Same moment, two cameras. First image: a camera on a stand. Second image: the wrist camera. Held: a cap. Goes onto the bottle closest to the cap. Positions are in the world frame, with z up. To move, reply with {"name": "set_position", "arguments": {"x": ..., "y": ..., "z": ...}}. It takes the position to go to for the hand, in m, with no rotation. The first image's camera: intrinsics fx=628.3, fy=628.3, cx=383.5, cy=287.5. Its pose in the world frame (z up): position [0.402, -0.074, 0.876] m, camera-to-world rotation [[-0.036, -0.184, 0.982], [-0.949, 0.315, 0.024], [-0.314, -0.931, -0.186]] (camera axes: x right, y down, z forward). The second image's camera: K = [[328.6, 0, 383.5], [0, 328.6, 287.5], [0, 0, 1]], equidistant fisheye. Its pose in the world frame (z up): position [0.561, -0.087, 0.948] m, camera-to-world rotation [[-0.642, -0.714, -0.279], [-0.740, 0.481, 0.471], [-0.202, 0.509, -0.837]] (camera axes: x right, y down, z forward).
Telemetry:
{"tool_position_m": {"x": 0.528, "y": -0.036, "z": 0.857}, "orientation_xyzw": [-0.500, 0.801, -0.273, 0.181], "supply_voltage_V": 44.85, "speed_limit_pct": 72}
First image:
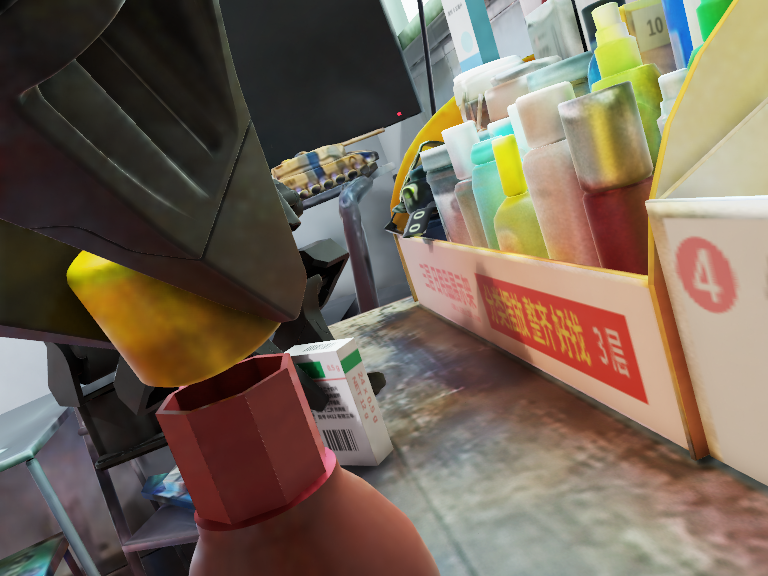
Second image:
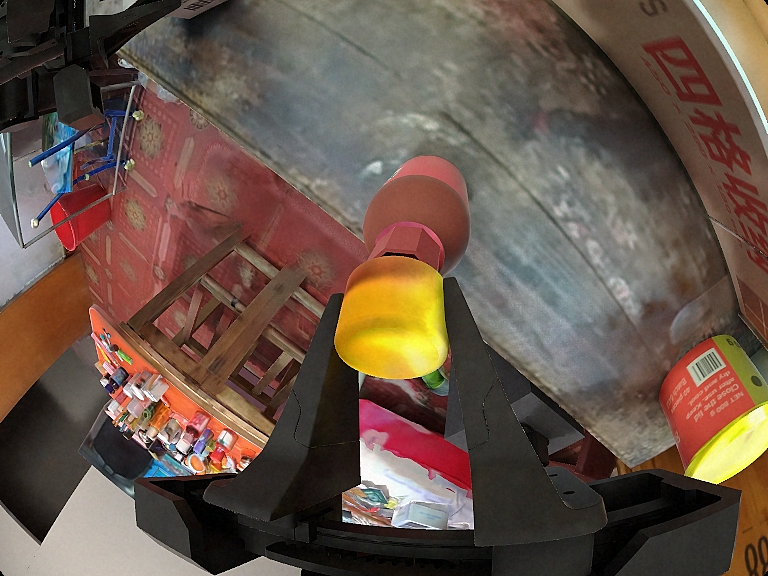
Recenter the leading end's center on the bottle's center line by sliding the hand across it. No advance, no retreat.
{"name": "set_position", "arguments": {"x": 0.526, "y": -0.034, "z": 0.857}}
